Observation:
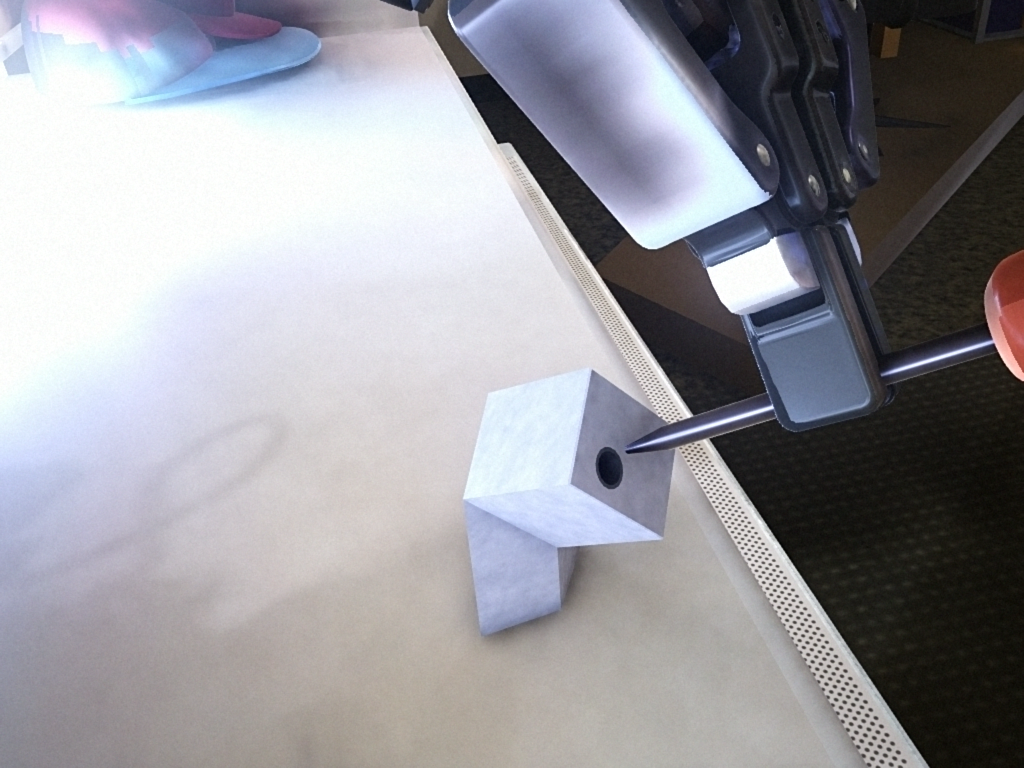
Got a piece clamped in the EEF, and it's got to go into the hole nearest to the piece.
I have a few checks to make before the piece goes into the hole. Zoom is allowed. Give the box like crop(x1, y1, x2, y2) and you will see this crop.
crop(590, 350, 750, 510)
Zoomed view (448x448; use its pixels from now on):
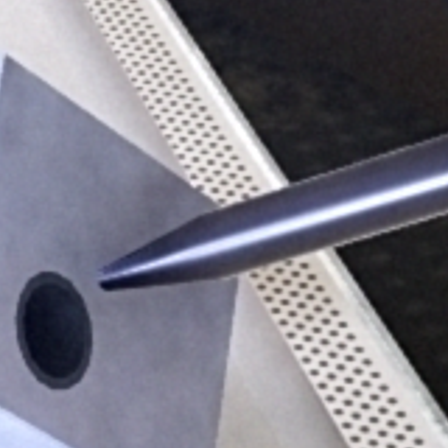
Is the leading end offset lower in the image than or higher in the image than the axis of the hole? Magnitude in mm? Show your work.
Leading end at [104, 280], hole at [54, 330]
Gap along the axis ≈ 1.4 mm
Pushed straight in, it lands at [91, 282]
Its miss has a component of 41.9 px toward the top of the picture
Scale that way ≈ 11.61 px/mm
Offset = 41.9 / 11.61 = 3.6 mm
Answer: 3.6 mm higher
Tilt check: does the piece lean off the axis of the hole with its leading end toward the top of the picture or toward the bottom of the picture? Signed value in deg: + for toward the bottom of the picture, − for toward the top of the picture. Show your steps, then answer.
Leading end at [104, 280]
20 mm back along its center line: [293, 222]
If it were straight, that would be at [296, 248]
The difference has a component of 26.6 px toward the top of the picture
At about 12.27 px/mm, that's 26.6 / 12.27 = 2.2 mm
Its back end leans asin(2.2 / 20) = 6° that way, so its leading end points toward the bottom of the picture
Answer: 6
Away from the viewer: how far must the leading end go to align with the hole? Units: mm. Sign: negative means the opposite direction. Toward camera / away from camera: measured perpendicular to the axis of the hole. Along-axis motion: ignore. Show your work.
Leading end at [104, 280], hole at [54, 330]
Gap along the axis ≈ 1.4 mm
Pushed straight in, it lands at [91, 282]
Its miss has a component of 44.8 px away from the viewer
Scale that way ≈ 7.22 px/mm
Offset = 44.8 / 7.22 = 6.2 mm
Answer: -6.2
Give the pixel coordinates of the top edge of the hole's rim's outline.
[46, 282]
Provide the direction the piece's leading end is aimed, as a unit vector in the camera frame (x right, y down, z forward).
[-0.69, 0.29, 0.66]
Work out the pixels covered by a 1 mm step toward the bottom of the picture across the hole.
11.7
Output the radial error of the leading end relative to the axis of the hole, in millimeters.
7.2
